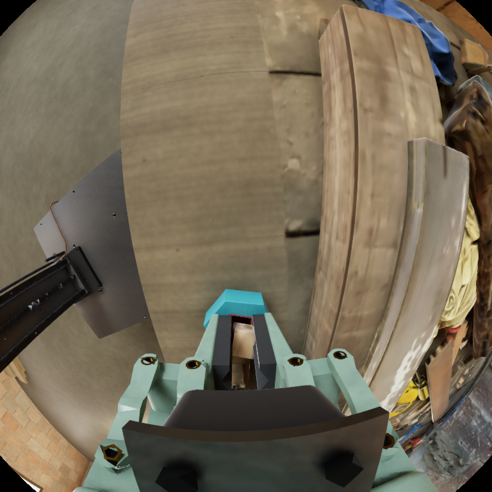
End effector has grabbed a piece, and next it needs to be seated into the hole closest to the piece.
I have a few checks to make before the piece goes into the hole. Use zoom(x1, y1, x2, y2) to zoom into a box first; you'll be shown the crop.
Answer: zoom(190, 280, 290, 380)
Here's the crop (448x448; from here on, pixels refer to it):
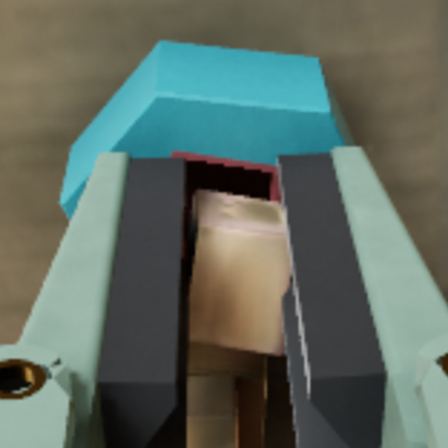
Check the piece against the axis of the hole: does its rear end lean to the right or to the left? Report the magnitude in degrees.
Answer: 0.0°
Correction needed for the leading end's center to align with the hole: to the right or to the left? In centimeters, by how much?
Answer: left, 0.16 cm
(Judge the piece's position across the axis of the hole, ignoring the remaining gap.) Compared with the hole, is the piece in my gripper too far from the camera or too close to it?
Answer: It's too far from the camera.
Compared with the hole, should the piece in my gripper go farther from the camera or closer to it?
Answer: It should go closer to the camera.
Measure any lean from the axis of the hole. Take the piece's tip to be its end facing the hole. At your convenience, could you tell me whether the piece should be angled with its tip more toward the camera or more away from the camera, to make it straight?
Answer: Toward
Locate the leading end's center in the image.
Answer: [236, 254]
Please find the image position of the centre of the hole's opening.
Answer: [224, 223]
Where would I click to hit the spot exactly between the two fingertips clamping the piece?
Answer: [233, 228]
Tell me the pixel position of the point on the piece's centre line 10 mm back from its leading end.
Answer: [238, 285]
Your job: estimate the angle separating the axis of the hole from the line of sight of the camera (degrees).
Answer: 36.8°
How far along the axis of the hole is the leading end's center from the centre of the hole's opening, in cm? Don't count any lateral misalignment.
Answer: 0.25 cm
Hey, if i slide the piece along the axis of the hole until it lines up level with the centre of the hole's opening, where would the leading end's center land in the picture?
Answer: [235, 244]
